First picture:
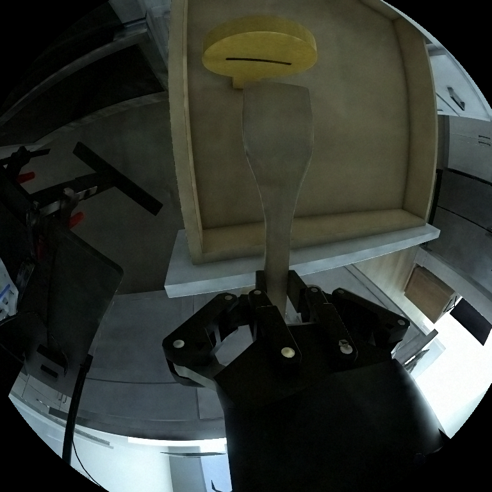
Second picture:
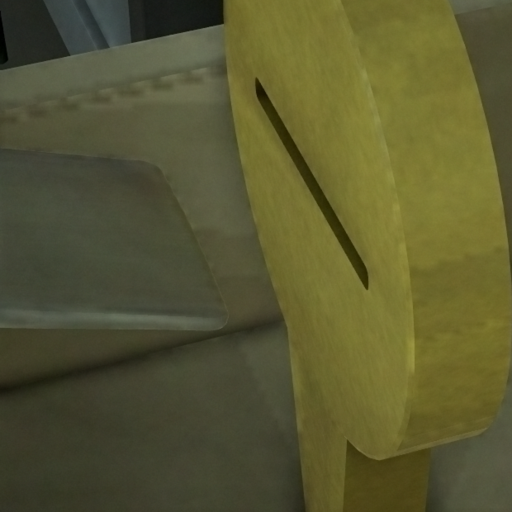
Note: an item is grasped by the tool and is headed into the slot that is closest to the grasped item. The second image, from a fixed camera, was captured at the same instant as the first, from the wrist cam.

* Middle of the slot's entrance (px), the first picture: (259, 60)
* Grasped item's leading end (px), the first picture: (277, 82)
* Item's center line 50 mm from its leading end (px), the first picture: (278, 129)
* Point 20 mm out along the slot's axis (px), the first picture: (261, 78)
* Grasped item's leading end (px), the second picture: (197, 242)
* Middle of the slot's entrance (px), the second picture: (309, 178)
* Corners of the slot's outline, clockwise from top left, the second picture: (254, 73), (368, 271), (368, 294), (255, 95)
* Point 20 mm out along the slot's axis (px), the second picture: (201, 203)
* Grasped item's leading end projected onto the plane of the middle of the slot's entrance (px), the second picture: (334, 210)
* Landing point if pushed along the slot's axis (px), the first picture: (275, 60)
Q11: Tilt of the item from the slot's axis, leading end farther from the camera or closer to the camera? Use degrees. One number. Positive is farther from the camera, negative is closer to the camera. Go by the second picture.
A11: 4
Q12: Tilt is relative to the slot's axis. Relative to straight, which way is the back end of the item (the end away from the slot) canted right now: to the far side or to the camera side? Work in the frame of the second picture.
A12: Camera side
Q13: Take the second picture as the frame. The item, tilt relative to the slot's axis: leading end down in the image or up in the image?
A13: Down
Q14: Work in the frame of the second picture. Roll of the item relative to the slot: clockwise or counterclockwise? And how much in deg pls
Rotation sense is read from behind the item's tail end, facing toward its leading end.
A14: Counterclockwise, 10°
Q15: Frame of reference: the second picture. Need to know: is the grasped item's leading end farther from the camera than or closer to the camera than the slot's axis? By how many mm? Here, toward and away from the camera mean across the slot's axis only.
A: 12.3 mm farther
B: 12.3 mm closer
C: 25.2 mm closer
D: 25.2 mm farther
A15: B
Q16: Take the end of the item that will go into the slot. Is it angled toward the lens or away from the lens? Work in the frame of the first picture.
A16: Away from the lens
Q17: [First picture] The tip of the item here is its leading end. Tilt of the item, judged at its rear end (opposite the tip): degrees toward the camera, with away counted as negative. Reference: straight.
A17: 15°
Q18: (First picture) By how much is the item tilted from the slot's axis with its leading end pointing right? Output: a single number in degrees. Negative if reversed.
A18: 1
